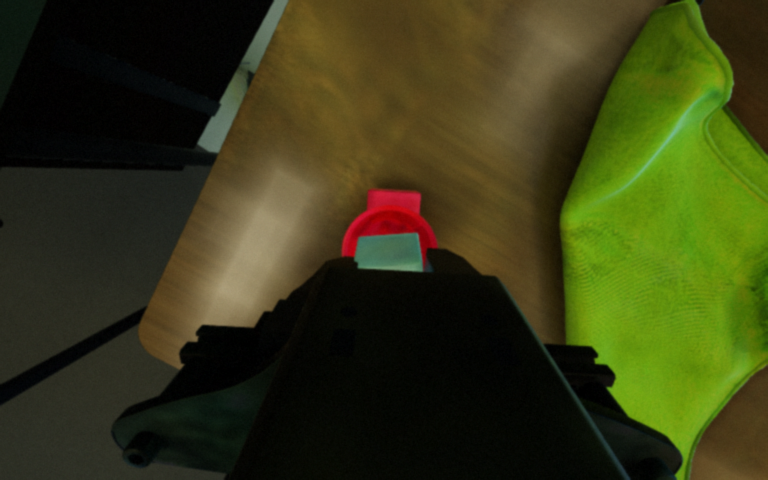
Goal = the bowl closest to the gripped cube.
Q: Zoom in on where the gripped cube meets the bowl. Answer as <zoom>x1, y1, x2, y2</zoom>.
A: <zoom>280, 170, 480, 370</zoom>
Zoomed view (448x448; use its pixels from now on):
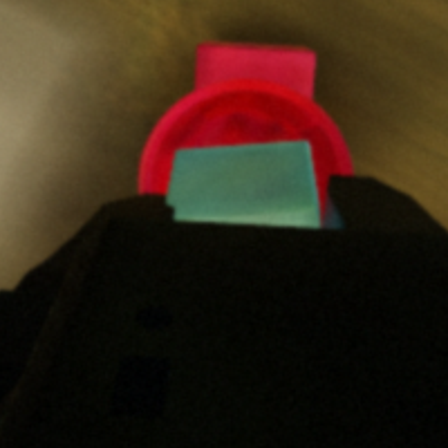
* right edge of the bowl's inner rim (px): (343, 187)
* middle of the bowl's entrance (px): (245, 186)

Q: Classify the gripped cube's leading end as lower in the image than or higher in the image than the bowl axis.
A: higher

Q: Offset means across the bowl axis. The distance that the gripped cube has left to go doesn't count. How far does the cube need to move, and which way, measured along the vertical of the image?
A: 4.3 mm toward the bottom
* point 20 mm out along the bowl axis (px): (246, 210)
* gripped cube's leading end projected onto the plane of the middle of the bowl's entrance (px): (246, 167)
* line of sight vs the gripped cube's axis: 31°
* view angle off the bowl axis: 13°
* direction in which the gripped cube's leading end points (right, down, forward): [0.02, -0.46, 0.89]
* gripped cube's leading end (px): (246, 201)
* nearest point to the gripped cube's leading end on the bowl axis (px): (246, 225)

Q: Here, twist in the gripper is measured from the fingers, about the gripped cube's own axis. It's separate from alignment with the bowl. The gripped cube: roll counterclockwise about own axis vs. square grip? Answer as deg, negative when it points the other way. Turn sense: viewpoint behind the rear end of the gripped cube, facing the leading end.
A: 8
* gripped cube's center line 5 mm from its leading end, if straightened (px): (247, 209)
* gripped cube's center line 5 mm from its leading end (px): (246, 216)

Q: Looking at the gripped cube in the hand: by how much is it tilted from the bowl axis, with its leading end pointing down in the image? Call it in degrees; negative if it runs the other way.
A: -17
